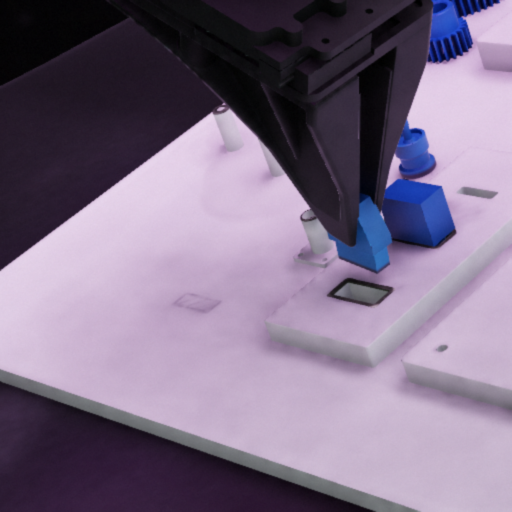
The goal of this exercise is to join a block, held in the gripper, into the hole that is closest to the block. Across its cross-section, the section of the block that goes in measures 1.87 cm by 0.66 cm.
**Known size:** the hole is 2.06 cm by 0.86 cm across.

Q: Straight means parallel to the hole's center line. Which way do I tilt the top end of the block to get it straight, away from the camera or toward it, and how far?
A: Away from the camera, 5 degrees

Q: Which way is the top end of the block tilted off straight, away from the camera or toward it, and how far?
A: Toward the camera, 5 degrees

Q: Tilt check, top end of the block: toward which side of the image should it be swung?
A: Left

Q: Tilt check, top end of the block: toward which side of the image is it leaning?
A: Right

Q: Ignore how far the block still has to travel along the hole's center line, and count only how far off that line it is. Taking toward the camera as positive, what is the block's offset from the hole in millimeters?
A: -10.2 mm

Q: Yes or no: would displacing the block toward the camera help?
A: Yes

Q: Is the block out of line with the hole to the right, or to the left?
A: right

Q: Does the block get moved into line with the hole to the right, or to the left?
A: left
